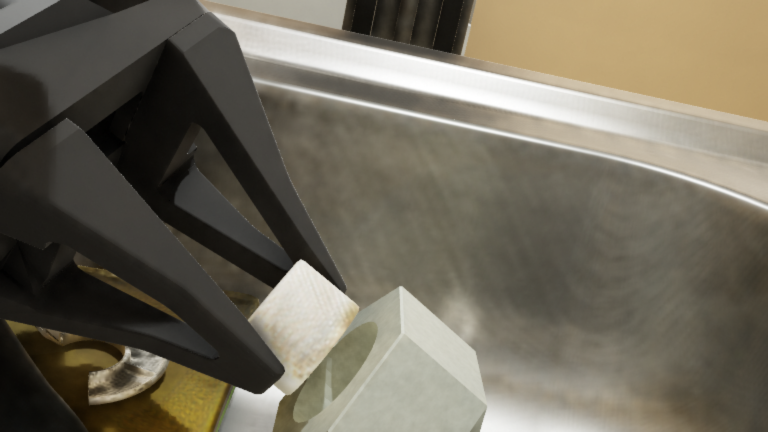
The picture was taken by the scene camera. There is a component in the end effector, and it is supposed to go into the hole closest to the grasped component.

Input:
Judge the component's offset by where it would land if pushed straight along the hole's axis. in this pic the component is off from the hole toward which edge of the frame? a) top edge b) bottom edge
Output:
a
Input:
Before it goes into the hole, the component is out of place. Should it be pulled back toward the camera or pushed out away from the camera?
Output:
Pulled back
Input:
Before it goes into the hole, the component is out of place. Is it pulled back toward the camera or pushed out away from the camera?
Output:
Pushed out
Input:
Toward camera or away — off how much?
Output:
1.8 mm away from the camera.
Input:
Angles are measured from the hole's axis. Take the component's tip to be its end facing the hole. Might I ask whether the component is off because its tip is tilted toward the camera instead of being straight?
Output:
Yes
